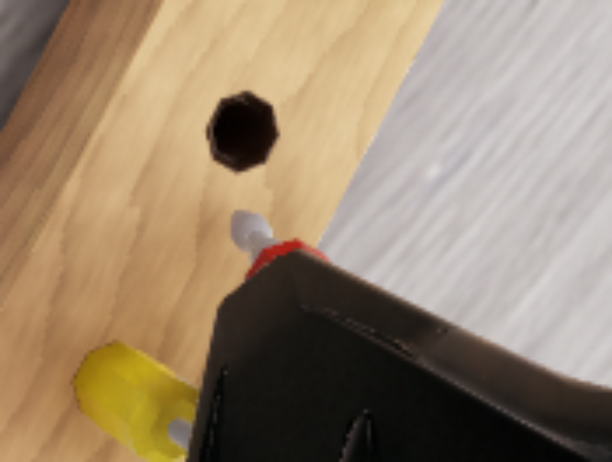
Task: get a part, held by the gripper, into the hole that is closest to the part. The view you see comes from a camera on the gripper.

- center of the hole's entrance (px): [242, 132]
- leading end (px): [237, 215]
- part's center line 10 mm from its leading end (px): [265, 252]
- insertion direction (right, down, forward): [-0.51, -0.24, 0.83]
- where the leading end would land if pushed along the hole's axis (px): [228, 211]
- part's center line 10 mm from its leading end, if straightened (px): [278, 233]

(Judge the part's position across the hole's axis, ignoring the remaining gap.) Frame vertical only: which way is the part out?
Toward the bottom

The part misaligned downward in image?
Yes

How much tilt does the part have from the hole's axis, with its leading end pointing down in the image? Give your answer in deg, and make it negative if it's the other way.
-14

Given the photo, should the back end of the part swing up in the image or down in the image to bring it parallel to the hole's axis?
up
